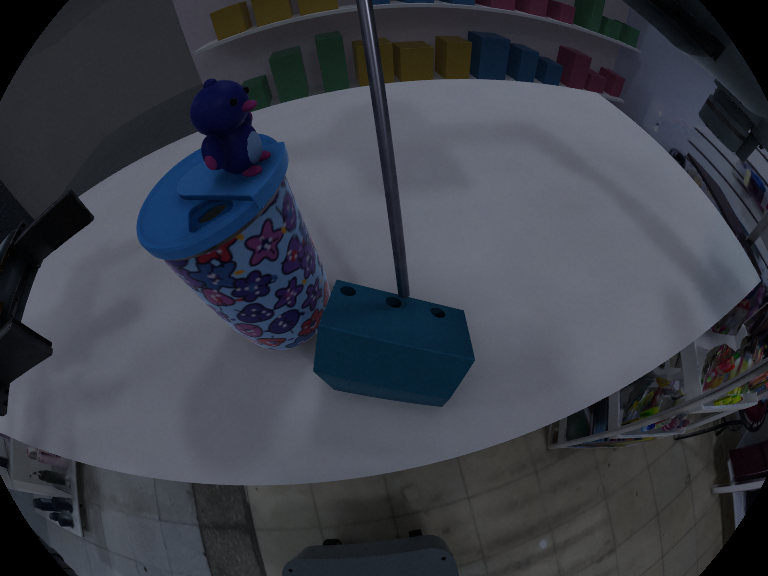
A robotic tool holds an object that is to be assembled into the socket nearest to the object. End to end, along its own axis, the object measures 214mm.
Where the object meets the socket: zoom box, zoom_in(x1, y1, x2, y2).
zoom_in(360, 250, 460, 350)
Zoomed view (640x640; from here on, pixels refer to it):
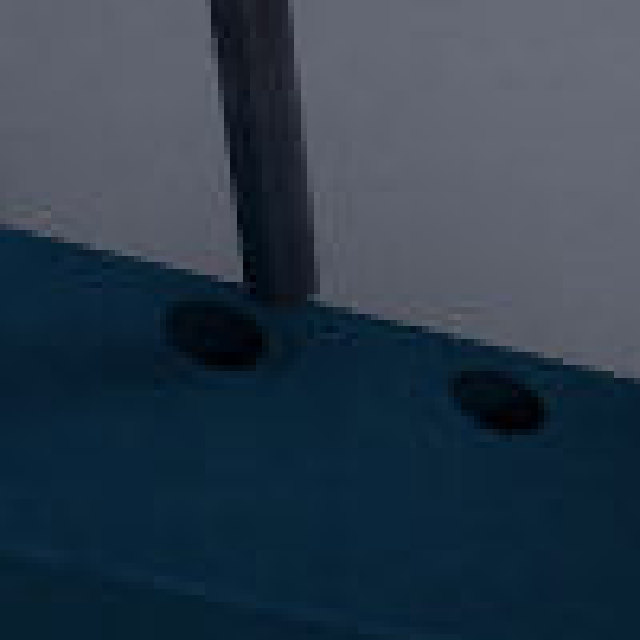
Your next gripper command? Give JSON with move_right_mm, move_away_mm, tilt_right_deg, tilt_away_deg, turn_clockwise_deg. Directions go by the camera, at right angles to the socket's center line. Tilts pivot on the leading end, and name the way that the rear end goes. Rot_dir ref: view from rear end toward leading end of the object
{"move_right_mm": -4.0, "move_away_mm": -1.7, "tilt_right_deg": 20, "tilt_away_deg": 8, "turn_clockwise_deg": 0}
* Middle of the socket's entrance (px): (215, 333)
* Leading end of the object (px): (282, 288)
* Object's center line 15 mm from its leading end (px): (265, 135)
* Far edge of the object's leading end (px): (288, 265)
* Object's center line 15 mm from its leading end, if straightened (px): (335, 133)
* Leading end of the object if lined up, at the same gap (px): (231, 283)
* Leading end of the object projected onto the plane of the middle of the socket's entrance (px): (265, 338)
